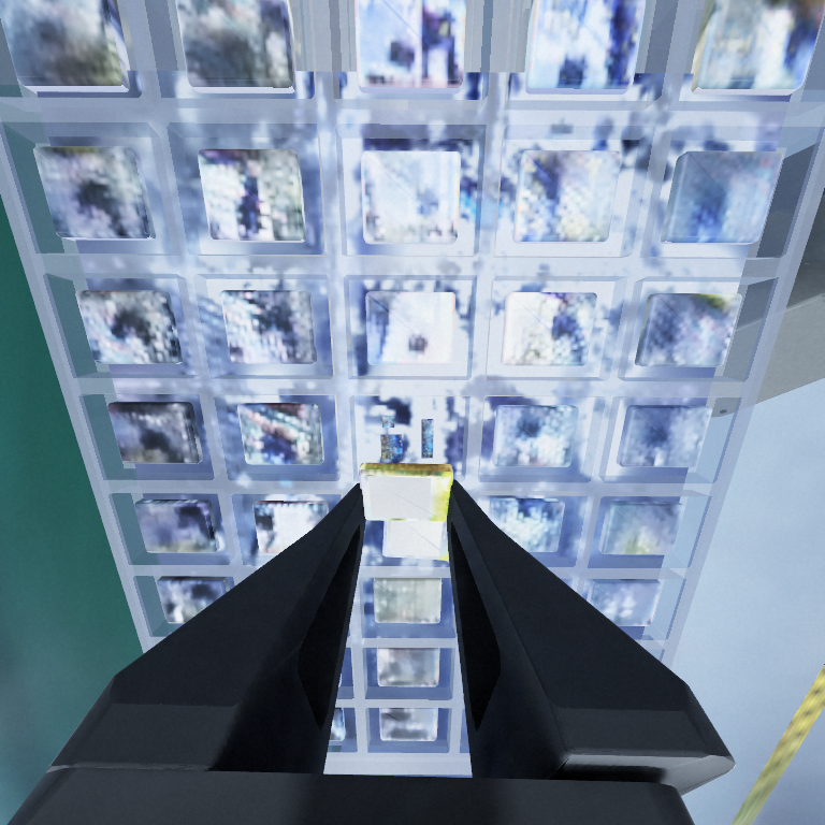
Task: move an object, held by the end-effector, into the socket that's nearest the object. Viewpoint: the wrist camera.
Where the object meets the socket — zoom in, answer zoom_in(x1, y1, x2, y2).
zoom_in(280, 350, 540, 610)
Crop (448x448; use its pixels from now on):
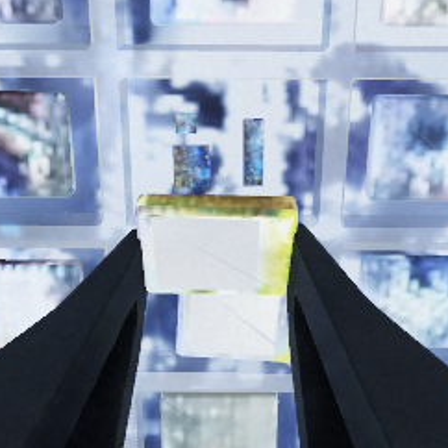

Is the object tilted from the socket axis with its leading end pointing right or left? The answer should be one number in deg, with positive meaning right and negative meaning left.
0

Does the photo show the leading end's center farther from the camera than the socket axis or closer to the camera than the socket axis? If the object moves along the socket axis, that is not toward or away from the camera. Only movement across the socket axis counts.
Farther

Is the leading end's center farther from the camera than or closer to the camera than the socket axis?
Farther

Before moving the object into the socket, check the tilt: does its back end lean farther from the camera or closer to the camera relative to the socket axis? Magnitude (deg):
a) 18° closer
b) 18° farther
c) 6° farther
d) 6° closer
b

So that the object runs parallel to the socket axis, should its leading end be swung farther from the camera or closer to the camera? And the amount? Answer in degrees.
18° farther

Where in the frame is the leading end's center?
(217, 237)

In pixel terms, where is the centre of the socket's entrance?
(222, 155)

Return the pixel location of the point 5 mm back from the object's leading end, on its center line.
(216, 255)

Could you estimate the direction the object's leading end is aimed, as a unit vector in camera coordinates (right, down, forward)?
[0.02, -0.54, 0.84]

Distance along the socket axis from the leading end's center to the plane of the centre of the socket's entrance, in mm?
11.3 mm

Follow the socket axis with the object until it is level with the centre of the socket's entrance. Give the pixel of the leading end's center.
(218, 213)

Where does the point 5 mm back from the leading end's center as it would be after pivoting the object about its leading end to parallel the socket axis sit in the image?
(216, 249)

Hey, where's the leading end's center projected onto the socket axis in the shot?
(222, 174)

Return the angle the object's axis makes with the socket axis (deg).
18
